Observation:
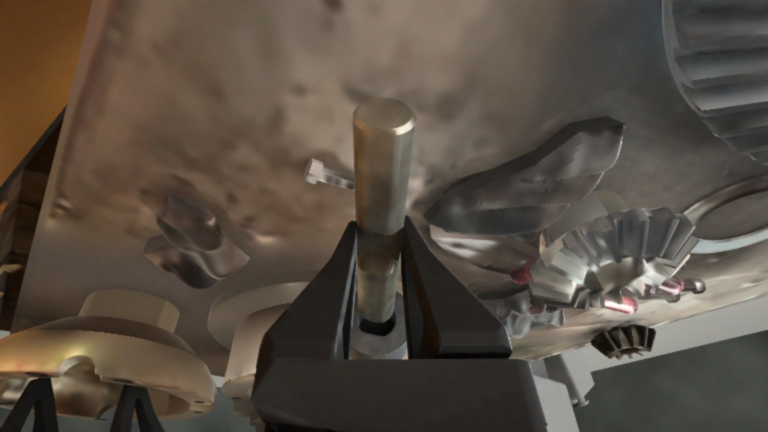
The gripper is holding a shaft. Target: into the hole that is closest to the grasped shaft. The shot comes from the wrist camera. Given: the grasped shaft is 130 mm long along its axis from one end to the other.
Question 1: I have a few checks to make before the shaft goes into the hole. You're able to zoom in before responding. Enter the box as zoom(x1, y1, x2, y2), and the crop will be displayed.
zoom(280, 230, 440, 390)
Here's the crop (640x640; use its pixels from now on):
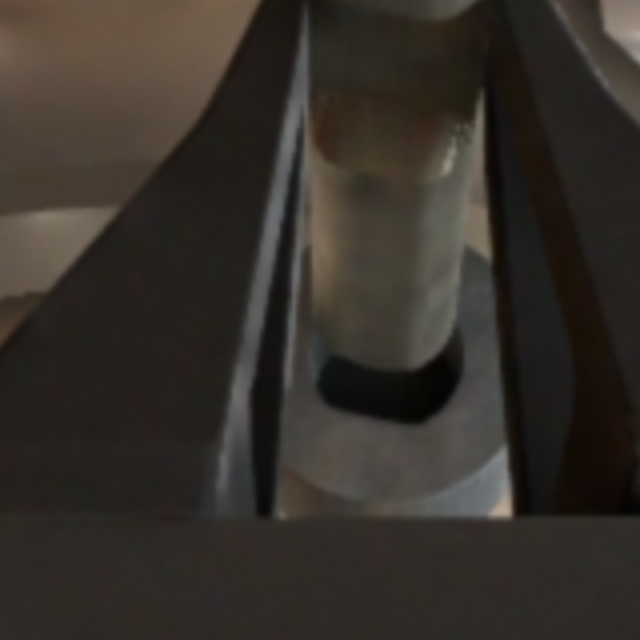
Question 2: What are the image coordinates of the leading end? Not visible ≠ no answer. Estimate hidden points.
[384, 313]
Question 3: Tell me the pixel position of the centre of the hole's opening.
[386, 354]
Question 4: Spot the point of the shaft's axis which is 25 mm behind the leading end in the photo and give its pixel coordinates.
[388, 224]
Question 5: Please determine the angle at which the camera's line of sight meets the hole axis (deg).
22.6
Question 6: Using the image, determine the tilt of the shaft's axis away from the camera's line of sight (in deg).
27.0
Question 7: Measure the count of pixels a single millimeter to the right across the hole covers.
6.8
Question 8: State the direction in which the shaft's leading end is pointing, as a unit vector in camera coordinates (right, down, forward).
[-0.04, 0.65, 0.76]
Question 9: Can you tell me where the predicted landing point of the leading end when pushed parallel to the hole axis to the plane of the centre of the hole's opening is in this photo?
[384, 342]
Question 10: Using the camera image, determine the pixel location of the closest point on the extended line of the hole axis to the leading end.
[386, 325]
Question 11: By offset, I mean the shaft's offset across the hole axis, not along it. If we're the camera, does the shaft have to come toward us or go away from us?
toward us
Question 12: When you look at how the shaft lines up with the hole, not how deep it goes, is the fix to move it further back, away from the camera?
No
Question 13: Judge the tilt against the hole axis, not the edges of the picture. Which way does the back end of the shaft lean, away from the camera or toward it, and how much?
Away from the camera, 2.9 degrees.
